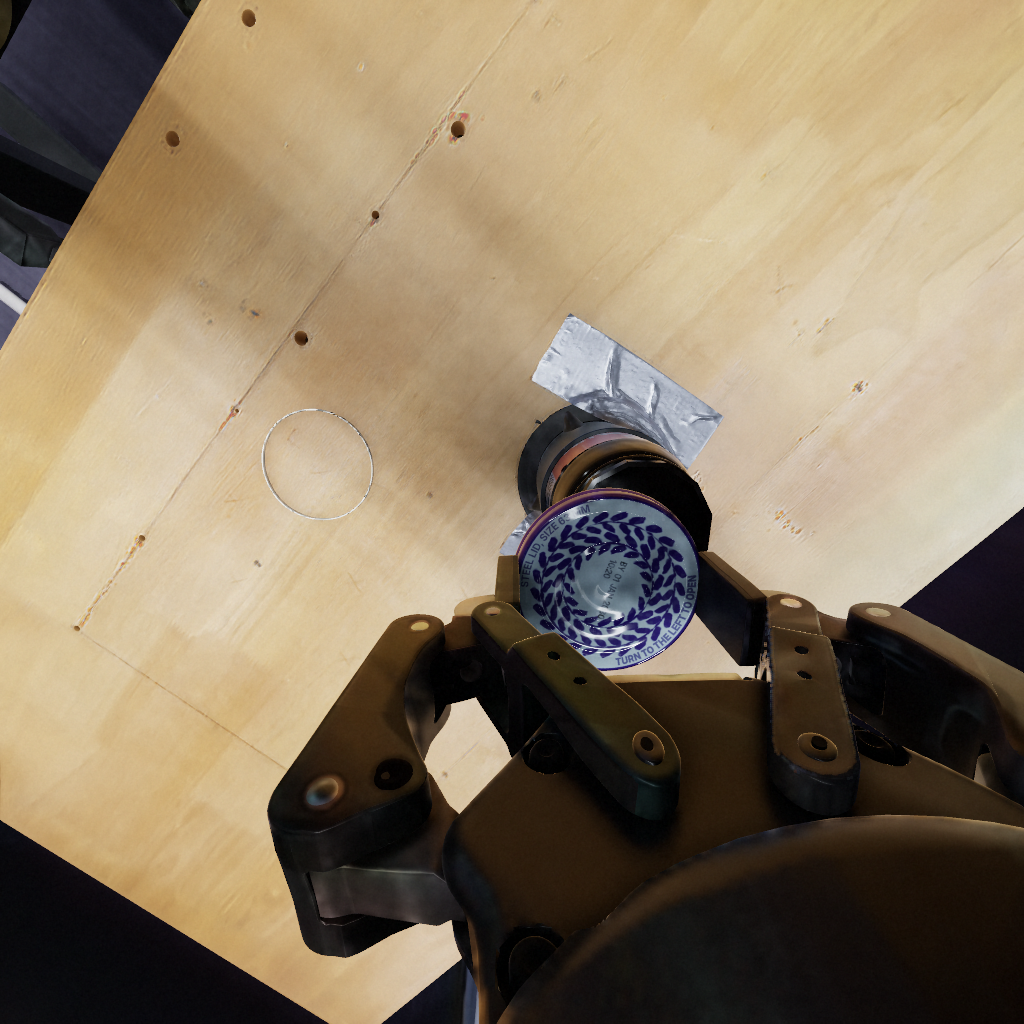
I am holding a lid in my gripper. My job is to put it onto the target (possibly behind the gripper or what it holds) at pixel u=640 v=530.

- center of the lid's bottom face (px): [603, 578]
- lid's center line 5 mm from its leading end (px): [606, 583]
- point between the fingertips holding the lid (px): [601, 572]
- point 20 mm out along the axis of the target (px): [653, 546]
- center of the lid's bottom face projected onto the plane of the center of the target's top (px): [592, 552]
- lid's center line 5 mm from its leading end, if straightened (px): [606, 584]
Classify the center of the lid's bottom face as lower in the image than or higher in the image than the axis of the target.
lower
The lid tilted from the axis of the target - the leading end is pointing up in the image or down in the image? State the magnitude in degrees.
down, 1°
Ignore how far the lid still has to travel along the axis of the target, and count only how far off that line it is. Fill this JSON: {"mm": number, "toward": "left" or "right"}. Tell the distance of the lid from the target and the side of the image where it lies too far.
{"mm": 20, "toward": "left"}
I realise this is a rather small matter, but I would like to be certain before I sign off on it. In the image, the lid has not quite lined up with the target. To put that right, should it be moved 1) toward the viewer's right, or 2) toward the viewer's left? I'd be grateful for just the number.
1
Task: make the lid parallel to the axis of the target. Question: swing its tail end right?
no
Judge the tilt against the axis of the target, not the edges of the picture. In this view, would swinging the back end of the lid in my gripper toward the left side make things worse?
No
